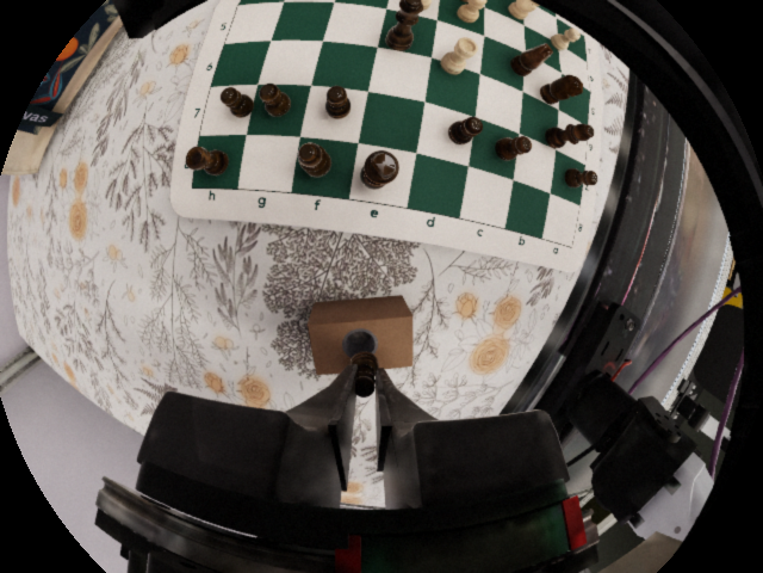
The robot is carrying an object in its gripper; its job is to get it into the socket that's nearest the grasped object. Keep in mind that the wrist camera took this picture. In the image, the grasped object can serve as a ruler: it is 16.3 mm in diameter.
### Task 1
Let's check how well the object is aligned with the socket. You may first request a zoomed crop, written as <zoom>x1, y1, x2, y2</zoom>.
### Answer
<zoom>300, 290, 420, 410</zoom>
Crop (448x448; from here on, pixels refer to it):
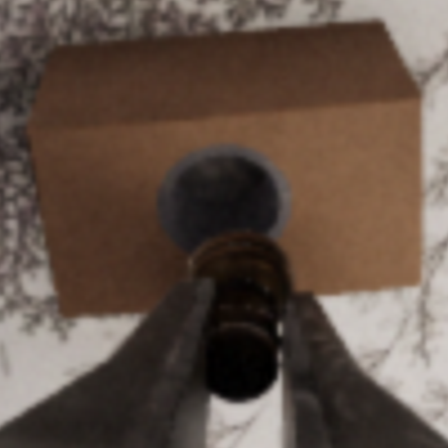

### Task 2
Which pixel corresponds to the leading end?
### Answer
(241,275)

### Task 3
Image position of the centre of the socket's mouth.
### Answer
(224,204)

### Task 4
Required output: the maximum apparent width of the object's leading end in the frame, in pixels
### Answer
106 px

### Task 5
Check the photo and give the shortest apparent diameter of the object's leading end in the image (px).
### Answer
90 px

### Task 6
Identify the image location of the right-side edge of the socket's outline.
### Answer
(280,200)

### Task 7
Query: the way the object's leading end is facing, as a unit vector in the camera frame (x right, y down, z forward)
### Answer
[-0.04, -0.25, 0.97]

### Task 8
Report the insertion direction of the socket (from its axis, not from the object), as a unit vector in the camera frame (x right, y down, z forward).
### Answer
[-0.11, -0.30, 0.95]

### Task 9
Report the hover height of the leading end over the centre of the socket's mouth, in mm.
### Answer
8.6 mm

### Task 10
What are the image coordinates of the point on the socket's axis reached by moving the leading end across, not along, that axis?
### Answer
(226,233)

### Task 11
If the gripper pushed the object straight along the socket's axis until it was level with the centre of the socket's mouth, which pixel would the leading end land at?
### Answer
(238,246)

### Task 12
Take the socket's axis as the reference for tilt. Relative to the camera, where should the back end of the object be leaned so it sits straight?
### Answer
Away from the camera

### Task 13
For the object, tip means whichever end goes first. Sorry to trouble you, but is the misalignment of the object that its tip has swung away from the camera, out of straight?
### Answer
Yes

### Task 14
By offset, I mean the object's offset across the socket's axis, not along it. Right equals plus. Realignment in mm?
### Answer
-1.6 mm

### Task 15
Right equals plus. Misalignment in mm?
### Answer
1.6 mm

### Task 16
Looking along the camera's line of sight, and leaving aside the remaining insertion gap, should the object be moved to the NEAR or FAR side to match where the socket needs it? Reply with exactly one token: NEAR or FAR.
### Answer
NEAR
